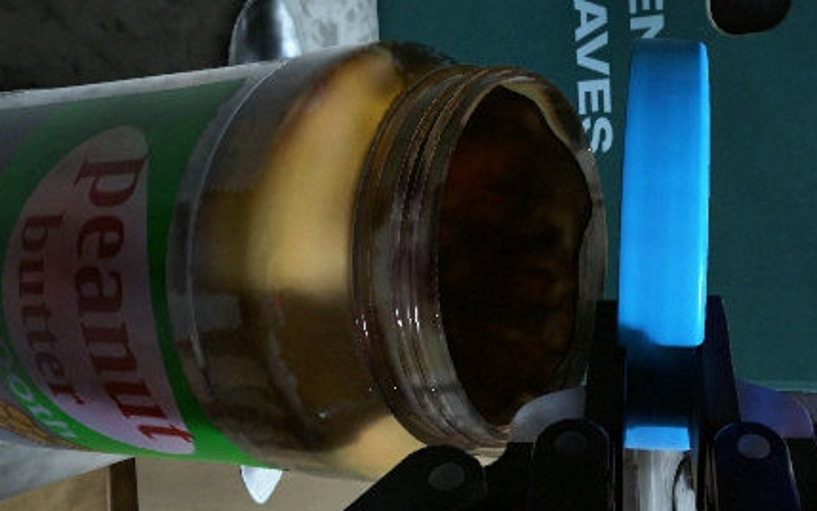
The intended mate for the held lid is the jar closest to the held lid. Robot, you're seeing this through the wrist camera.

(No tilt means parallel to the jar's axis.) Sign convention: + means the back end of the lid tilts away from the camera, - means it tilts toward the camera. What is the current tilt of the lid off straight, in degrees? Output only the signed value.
+18
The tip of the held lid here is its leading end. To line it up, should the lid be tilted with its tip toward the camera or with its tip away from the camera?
Tilt it 18° with its tip away from the camera.
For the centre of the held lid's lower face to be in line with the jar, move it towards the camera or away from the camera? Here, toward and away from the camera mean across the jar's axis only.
Towards
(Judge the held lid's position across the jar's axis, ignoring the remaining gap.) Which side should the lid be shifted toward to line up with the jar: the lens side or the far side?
the lens side
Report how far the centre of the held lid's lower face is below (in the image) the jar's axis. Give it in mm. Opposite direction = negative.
-2.2
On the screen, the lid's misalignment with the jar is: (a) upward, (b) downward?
(a) upward
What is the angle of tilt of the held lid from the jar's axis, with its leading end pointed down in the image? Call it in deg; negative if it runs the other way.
-3
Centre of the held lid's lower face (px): (629, 240)
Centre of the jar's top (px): (538, 252)
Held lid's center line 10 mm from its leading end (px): (672, 242)
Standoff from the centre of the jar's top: 18.9 mm
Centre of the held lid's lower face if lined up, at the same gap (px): (613, 250)
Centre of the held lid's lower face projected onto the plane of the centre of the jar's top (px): (558, 242)
